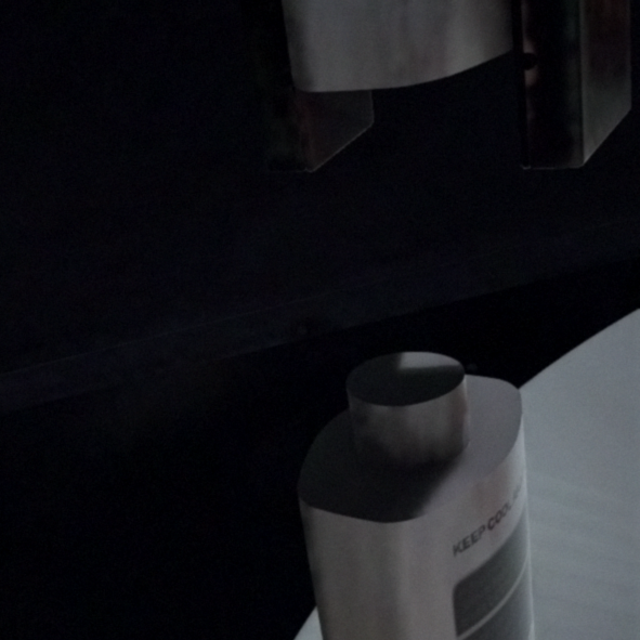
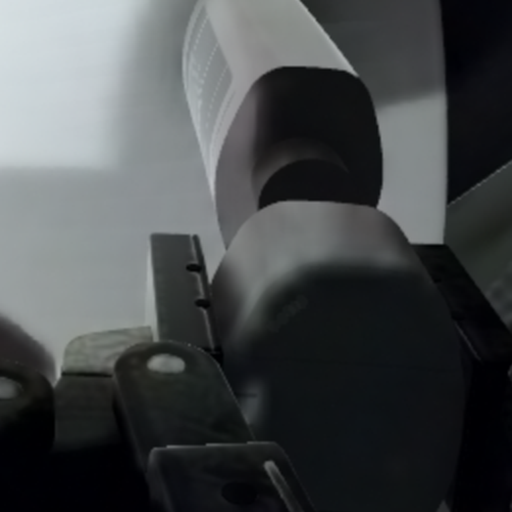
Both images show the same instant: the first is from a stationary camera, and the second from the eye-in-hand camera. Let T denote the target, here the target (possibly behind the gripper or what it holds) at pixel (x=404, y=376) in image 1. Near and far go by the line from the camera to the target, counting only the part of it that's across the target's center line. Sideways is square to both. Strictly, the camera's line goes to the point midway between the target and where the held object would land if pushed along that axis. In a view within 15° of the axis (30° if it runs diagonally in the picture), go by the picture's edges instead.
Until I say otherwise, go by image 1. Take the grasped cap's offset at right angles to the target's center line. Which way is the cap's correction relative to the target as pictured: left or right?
Left

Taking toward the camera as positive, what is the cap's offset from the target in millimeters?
2.5 mm

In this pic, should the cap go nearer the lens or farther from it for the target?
Farther
